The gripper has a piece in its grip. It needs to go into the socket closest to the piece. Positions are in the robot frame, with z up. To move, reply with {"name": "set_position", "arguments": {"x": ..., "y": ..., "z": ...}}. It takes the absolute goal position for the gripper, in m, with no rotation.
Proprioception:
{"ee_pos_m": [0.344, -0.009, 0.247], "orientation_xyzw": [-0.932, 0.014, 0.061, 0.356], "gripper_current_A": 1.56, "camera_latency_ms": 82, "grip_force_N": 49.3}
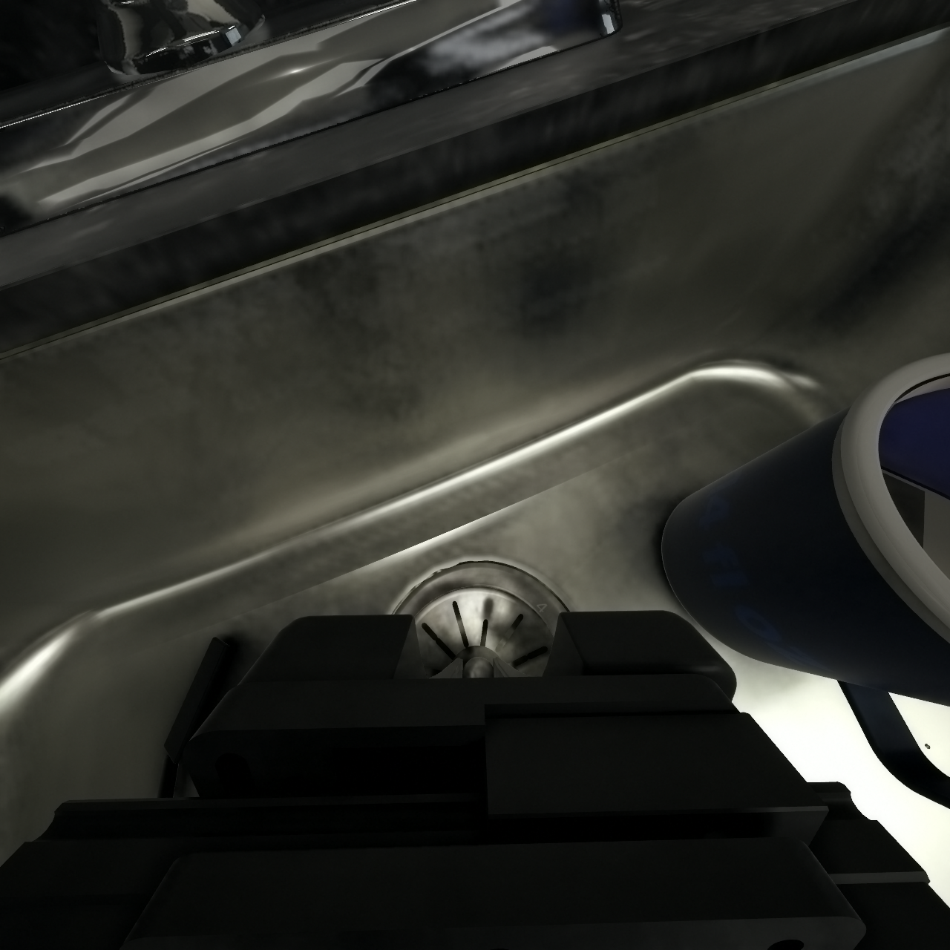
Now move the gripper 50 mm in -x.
{"name": "set_position", "arguments": {"x": 0.294, "y": -0.009, "z": 0.247}}
